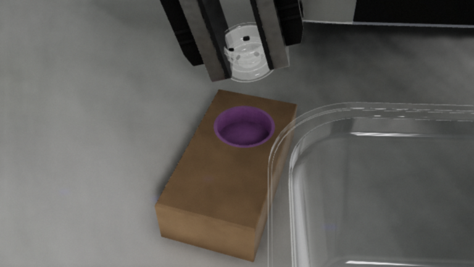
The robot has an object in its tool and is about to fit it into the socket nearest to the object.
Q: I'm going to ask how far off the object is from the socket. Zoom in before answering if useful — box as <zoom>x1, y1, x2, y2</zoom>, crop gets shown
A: <zoom>170, 0, 370, 200</zoom>
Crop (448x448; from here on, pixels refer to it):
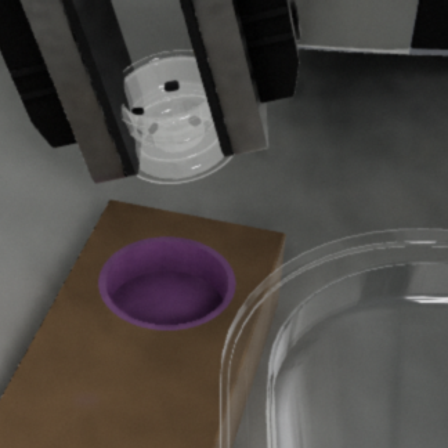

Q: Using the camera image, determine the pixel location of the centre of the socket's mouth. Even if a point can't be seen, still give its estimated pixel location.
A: (167, 281)

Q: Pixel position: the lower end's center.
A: (182, 147)

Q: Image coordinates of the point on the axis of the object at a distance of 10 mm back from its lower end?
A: (170, 95)

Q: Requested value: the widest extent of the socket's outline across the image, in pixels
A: 123

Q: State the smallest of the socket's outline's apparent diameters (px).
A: 83

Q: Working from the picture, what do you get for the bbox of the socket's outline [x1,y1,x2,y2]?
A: [105, 241, 228, 324]

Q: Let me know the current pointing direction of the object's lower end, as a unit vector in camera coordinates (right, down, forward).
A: [0.20, 0.67, 0.71]

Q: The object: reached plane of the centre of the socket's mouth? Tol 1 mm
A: No

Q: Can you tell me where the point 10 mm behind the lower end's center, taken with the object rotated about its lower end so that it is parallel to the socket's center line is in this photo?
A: (183, 92)

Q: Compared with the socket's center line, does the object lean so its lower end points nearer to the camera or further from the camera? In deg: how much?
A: 3° further

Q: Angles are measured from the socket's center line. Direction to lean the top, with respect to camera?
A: Away from the camera.

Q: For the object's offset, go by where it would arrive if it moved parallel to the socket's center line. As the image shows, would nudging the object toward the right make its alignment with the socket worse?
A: Yes

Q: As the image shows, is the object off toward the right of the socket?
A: Yes

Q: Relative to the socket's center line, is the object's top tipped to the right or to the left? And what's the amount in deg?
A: 11° left

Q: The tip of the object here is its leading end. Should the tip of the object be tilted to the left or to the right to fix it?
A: The tip should be tilted to the left.

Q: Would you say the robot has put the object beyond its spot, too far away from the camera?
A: Yes

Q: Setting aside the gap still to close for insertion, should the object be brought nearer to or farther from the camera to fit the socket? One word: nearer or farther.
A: nearer

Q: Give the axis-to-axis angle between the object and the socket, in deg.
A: 12

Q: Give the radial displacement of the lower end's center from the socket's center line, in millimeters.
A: 4
